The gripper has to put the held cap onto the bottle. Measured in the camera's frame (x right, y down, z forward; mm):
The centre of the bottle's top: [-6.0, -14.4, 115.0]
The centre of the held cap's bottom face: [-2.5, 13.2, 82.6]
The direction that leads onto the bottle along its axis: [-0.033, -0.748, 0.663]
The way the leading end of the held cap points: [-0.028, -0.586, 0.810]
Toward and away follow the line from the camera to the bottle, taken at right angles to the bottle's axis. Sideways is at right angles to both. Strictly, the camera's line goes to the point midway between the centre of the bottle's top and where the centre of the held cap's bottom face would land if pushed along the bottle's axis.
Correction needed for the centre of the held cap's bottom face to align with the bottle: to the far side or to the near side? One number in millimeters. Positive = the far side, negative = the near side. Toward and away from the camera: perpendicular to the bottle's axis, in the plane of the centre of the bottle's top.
6.0
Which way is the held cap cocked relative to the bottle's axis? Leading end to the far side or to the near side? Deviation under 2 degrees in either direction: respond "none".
far side
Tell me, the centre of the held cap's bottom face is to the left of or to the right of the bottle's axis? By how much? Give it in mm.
right, 1.9 mm
